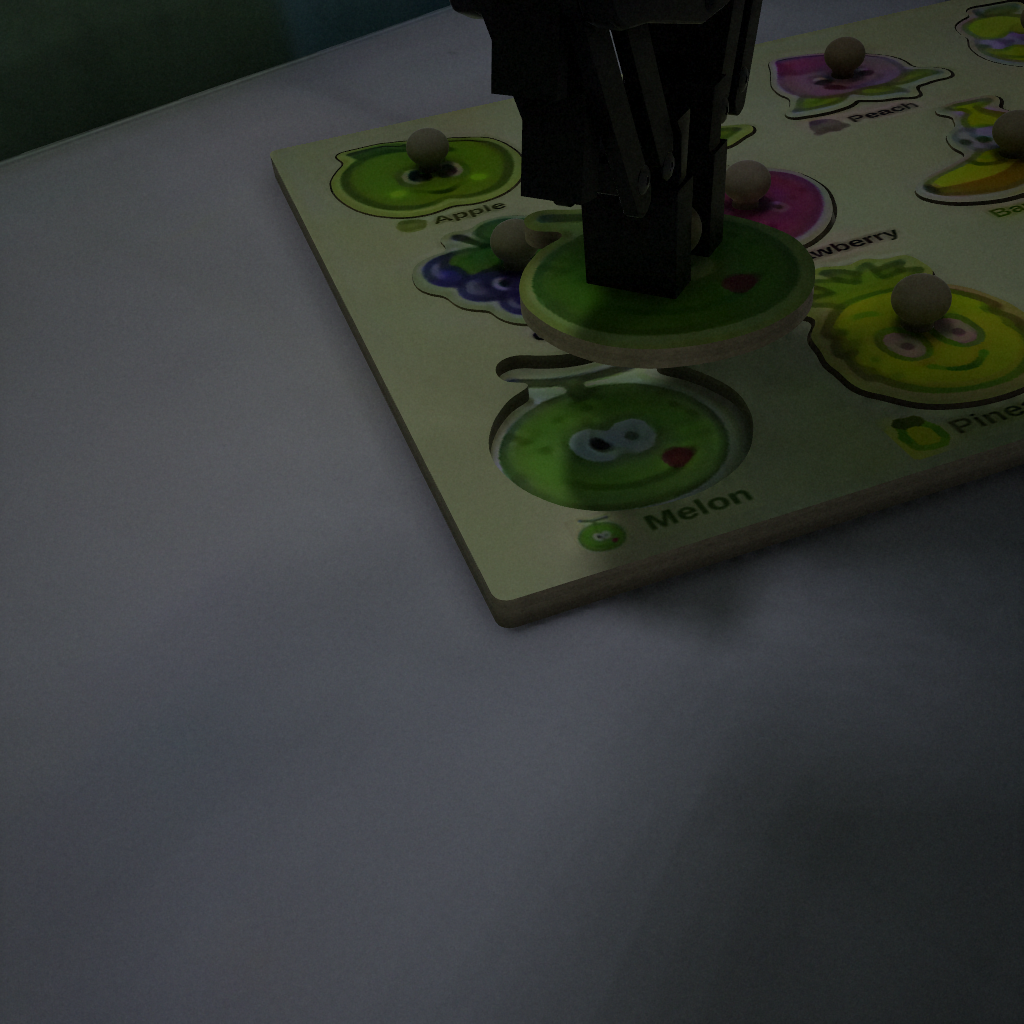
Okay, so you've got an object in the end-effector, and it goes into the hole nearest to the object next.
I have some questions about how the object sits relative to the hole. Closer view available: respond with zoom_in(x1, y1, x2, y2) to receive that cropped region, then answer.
zoom_in(490, 140, 1020, 670)
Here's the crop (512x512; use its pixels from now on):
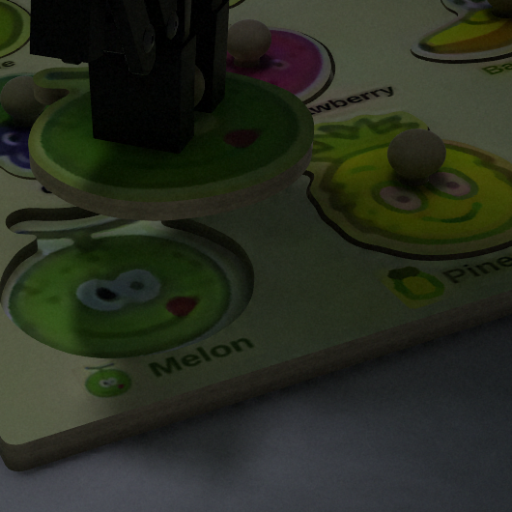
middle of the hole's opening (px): (113,264)
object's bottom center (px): (153,133)
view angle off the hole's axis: 54°
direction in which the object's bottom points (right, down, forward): [0.08, 0.76, 0.64]
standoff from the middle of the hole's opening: 0.0351 m
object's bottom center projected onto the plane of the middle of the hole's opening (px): (154,276)

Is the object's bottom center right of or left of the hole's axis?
right

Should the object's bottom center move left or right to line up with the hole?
left

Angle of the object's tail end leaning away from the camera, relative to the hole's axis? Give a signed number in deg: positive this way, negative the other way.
1

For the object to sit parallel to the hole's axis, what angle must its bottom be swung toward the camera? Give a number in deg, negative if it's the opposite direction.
-1

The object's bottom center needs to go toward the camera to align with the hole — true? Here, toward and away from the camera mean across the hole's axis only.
no
